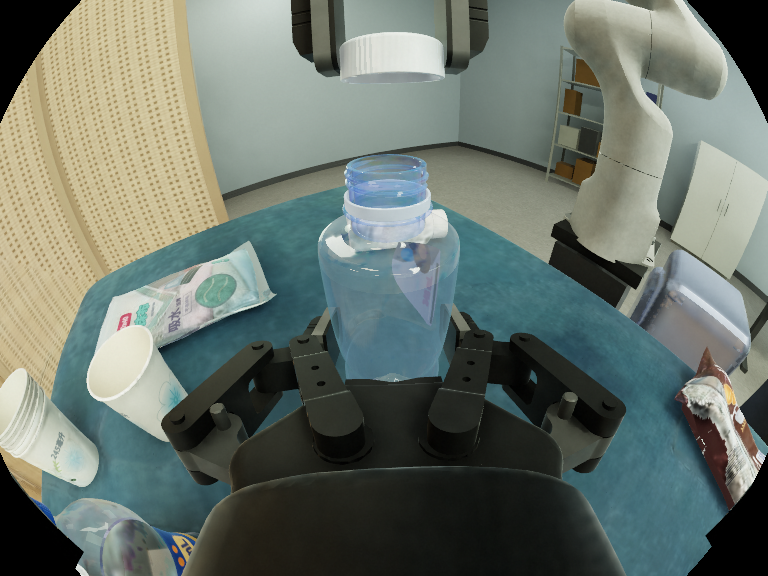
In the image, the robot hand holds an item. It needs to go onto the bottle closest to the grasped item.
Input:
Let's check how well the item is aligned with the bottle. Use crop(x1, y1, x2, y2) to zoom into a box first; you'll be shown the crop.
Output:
crop(300, 0, 510, 210)
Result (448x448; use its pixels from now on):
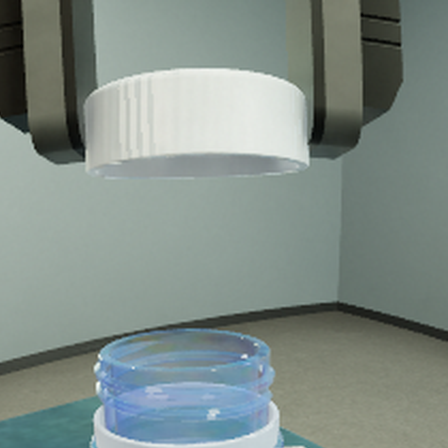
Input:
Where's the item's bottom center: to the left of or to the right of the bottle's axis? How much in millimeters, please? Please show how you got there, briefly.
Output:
Bottom at (197, 167), bottle at (184, 346)
Gap along the axis ≈ 29.2 mm
Pushed straight on, it lands at (202, 351)
Its miss has a component of 18.2 px right
Scale that way ≈ 6.3 px/mm
Offset = 18.2 / 6.3 = 2.9 mm
Answer: 2.9 mm right
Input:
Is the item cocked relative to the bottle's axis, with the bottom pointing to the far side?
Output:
No
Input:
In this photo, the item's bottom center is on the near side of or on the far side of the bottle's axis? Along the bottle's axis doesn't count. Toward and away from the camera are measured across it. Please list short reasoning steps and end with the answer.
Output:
Bottom at (197, 167), bottle at (184, 346)
Gap along the axis ≈ 29.2 mm
Pushed straight on, it lands at (202, 351)
Its miss has a component of 4.8 px to the near side
Scale that way ≈ 1.54 px/mm
Offset = 4.8 / 1.54 = 3.1 mm
Answer: Near side
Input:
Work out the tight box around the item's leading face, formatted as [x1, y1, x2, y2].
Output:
[87, 153, 308, 179]
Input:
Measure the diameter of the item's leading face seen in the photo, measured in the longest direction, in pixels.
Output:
221
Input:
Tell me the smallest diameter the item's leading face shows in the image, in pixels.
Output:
25
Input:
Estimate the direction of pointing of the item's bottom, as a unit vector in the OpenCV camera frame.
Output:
[0.04, 0.82, 0.57]
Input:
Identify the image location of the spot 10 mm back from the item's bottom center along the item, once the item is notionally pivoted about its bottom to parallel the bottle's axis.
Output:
(195, 104)
